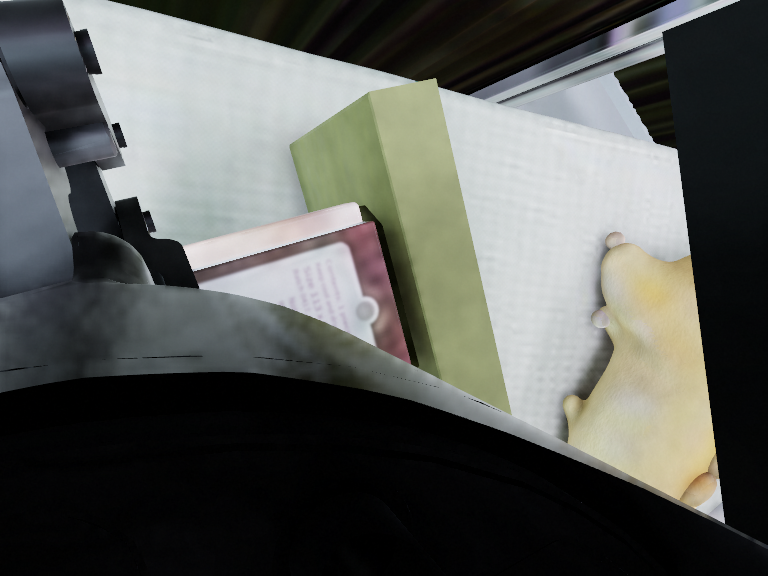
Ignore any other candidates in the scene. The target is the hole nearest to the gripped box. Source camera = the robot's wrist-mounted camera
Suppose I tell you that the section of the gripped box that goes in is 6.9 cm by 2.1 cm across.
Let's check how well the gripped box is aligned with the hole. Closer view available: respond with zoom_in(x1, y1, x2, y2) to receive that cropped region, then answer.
zoom_in(170, 80, 560, 470)
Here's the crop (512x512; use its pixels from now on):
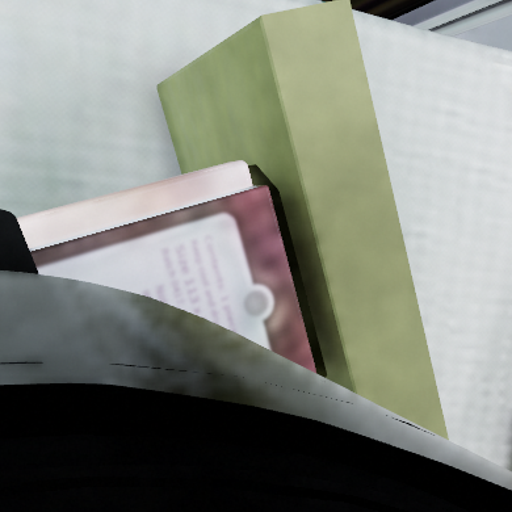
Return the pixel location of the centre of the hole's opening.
(287, 281)
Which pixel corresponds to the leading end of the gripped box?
(279, 283)
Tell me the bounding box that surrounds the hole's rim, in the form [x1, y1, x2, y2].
[244, 164, 325, 387]
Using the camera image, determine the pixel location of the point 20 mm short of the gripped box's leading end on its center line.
(211, 307)
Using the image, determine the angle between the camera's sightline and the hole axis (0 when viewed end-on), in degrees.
68 deg
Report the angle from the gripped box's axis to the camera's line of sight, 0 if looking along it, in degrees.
68 deg
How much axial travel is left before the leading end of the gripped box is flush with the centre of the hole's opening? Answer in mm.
7.7 mm
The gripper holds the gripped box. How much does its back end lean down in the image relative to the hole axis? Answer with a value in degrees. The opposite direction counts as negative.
0
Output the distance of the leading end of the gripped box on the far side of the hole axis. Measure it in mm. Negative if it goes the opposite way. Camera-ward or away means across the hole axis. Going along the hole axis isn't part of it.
-13.2
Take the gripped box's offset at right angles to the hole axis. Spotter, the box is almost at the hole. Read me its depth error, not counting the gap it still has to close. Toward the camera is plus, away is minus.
+13.2 mm
